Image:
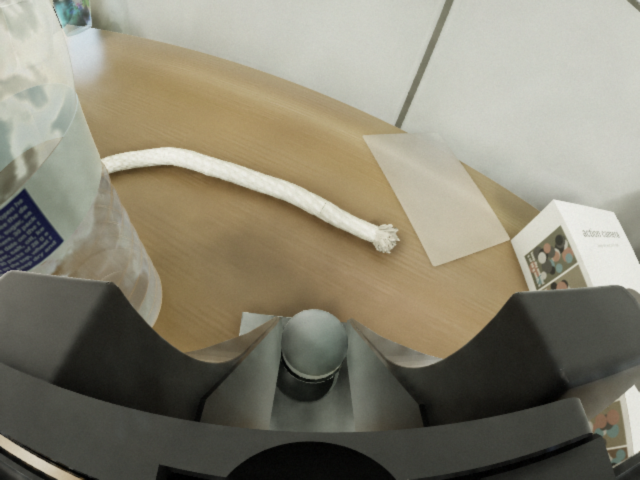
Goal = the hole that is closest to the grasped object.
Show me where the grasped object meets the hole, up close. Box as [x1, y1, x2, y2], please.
[210, 280, 390, 460]
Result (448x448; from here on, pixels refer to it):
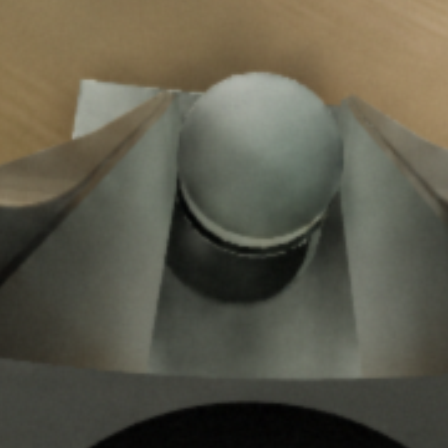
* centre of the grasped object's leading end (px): [255, 173]
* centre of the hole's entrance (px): [237, 217]
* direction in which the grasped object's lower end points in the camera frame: [-0.12, 0.57, 0.82]
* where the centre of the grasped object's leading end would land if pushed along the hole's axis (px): [253, 176]
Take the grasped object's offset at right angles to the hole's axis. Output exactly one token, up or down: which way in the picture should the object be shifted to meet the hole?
down
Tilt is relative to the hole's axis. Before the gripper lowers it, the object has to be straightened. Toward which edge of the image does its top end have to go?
Right
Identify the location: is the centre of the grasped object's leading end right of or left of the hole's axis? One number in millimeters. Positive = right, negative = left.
2.7
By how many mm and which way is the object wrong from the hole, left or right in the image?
2.7 mm right
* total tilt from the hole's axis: 4°
